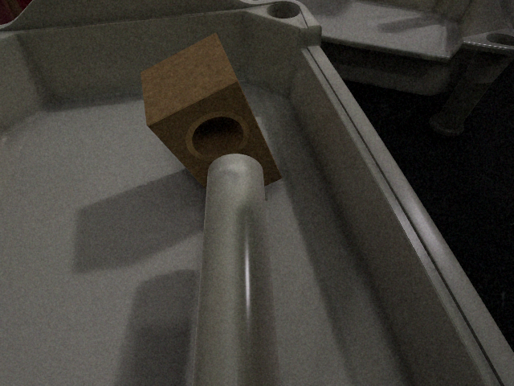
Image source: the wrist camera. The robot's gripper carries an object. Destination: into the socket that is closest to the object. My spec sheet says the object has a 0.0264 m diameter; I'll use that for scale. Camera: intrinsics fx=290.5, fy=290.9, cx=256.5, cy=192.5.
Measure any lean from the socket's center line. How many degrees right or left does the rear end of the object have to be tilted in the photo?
13° right.
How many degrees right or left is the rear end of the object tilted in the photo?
13° left.
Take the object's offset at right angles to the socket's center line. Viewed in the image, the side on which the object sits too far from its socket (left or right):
Right
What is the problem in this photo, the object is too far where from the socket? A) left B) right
B
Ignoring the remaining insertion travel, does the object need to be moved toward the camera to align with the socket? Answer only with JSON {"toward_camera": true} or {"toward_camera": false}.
{"toward_camera": true}
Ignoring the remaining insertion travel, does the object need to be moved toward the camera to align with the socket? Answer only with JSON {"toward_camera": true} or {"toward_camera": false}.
{"toward_camera": true}
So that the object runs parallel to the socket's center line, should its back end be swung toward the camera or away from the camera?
away
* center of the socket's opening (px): (218, 138)
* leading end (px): (235, 173)
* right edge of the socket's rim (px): (243, 130)
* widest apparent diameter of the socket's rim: 52 px
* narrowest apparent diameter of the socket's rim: 39 px
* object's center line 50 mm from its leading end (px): (236, 271)
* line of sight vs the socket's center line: 43°
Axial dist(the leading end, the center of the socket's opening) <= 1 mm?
no
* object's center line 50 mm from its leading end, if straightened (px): (267, 268)
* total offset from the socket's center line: 3.8 mm
